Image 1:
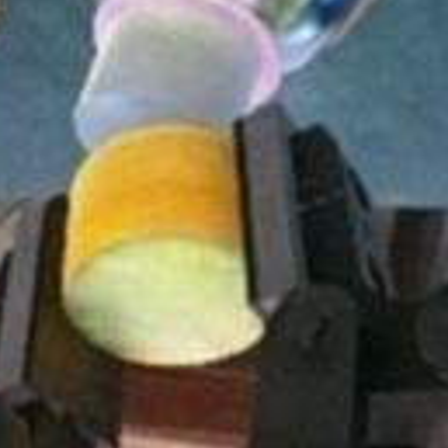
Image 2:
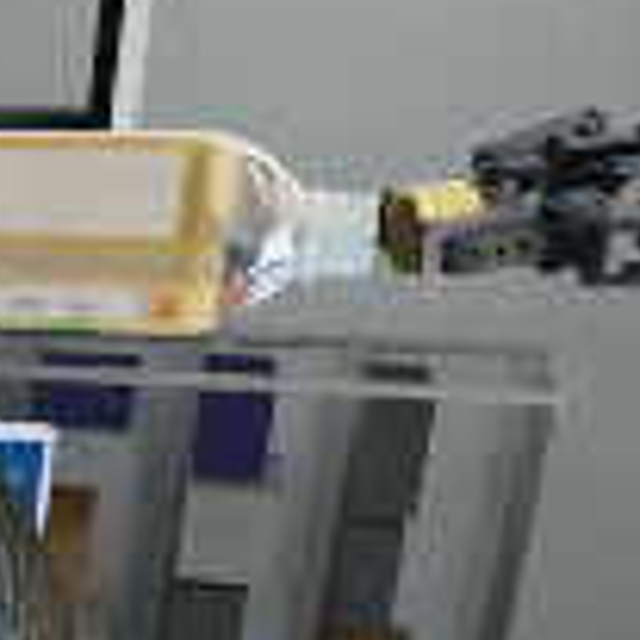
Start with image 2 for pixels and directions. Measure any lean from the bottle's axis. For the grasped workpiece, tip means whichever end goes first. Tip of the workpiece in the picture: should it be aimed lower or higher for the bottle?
higher
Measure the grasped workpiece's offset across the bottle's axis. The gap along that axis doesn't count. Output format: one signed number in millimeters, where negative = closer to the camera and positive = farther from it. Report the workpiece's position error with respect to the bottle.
8
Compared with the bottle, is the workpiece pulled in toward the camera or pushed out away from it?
Pushed out
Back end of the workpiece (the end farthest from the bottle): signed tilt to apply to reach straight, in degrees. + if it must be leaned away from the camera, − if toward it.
-19°
